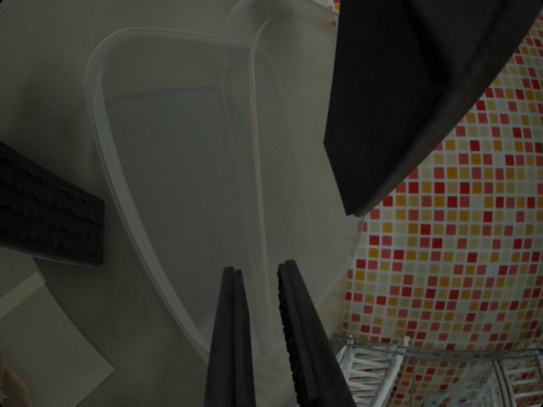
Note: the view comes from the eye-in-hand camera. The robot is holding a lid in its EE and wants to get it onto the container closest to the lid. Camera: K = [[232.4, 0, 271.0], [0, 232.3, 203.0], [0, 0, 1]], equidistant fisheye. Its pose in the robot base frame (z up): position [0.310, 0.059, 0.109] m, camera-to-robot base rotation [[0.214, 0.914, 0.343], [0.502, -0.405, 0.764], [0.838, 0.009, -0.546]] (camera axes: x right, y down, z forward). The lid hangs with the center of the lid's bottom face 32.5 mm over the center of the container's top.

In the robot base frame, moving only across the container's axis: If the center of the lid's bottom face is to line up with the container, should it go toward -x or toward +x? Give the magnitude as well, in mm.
9 mm -x
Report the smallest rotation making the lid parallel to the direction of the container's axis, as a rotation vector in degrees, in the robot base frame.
[-10, -15, 0]
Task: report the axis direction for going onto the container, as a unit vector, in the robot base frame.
[0.00, 0.00, -1.00]
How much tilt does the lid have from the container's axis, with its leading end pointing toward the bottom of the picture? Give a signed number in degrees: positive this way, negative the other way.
-18
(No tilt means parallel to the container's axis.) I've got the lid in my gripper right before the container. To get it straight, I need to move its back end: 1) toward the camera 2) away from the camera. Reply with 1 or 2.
2
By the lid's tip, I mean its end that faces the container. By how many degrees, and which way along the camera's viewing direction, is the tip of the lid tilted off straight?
3° away from the camera
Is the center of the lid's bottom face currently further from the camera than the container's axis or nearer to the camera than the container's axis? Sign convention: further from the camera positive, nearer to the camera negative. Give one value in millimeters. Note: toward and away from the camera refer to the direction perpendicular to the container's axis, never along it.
+22
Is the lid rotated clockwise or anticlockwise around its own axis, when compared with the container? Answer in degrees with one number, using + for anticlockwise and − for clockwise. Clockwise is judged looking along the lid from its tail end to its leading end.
+3
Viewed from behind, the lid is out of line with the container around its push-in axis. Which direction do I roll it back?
Clockwise
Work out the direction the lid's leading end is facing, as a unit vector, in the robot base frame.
[-0.26, 0.17, -0.95]
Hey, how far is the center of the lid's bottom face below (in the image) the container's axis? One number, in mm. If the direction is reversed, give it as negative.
-1
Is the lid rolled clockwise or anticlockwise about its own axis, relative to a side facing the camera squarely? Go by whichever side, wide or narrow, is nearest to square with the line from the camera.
anticlockwise
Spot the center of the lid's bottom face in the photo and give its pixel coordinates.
[330, 204]
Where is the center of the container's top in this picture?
[250, 204]
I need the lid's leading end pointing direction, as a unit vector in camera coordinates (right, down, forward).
[-0.76, -0.31, 0.56]
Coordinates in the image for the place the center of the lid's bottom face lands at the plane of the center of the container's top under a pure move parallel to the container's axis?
[275, 204]
